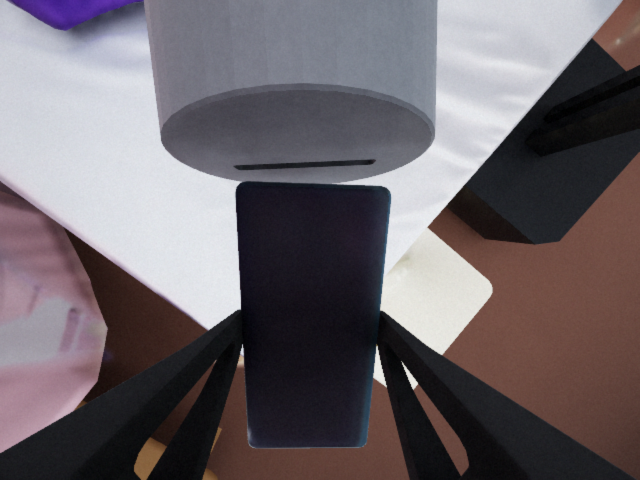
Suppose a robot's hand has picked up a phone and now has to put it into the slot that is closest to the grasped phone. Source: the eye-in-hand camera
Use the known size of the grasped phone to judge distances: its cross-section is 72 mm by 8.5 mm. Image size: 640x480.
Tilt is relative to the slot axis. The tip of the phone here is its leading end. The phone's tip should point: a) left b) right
a

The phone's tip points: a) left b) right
b

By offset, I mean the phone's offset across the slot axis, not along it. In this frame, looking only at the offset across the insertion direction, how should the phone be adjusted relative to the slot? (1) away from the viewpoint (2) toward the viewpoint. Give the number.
1

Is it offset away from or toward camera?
Toward

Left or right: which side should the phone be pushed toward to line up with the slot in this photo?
left

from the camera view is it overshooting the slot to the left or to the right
to the right

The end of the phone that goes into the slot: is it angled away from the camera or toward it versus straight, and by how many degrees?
Toward the camera, 5°

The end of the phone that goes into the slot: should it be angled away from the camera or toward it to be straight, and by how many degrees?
Away from the camera, 5°
